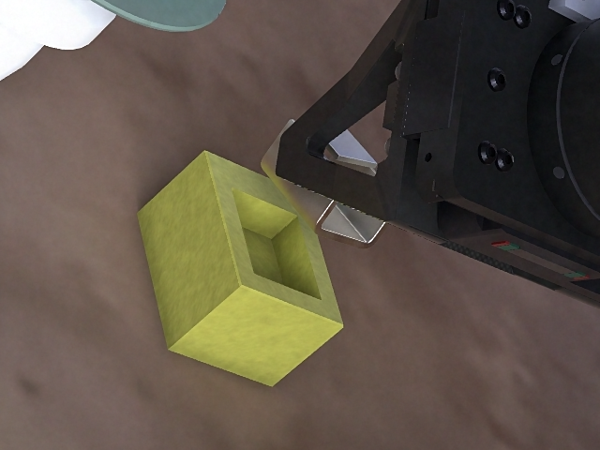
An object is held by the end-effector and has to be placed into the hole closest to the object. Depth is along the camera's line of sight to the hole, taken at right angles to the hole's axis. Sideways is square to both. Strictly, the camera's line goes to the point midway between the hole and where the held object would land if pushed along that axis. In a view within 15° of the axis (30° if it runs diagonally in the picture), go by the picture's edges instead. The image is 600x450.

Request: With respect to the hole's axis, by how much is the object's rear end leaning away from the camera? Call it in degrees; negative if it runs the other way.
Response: 11
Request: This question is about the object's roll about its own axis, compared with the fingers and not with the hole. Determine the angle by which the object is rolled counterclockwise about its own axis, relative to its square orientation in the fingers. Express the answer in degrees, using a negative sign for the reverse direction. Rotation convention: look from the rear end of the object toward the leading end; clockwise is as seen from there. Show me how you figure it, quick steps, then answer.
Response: Across its leading end, its midline runs from (285, 177) to (339, 242)
Square in the fingers, that would run from (290, 179) to (335, 241)
So it's rolled about 7° counterclockwise
Answer: 7
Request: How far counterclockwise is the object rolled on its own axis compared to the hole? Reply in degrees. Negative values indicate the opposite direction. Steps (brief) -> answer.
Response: Across its leading end, its midline runs from (285, 177) to (339, 242)
Matched to the hole, that would run from (290, 179) to (334, 240)
So it's rolled about 8° counterclockwise
Answer: 8
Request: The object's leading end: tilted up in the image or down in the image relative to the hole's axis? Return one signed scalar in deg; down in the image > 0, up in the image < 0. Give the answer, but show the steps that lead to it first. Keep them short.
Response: Leading end at (312, 209)
20 mm back along its center line: (351, 155)
If it were straight, that would be at (359, 168)
The difference has a component of 14.9 px up in the image
At about 3.51 px/mm, that's 14.9 / 3.51 = 4.2 mm
Its rear end leans asin(4.2 / 20) = 12° that way, so its leading end points down in the image
Answer: 12
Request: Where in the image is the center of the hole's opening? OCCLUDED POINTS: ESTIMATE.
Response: (276, 243)
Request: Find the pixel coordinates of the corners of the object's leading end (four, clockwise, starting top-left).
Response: (257, 167), (313, 186), (367, 251), (311, 233)
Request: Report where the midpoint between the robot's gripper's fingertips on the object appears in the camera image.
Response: (336, 176)
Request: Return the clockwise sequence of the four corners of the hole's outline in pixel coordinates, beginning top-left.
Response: (231, 186), (297, 215), (321, 300), (254, 273)
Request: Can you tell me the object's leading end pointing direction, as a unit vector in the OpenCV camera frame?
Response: [-0.56, 0.77, 0.29]
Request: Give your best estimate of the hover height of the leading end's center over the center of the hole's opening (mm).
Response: 16.5
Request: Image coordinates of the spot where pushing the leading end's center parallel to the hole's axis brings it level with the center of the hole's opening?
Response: (274, 242)
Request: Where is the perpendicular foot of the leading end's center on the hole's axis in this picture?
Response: (313, 210)
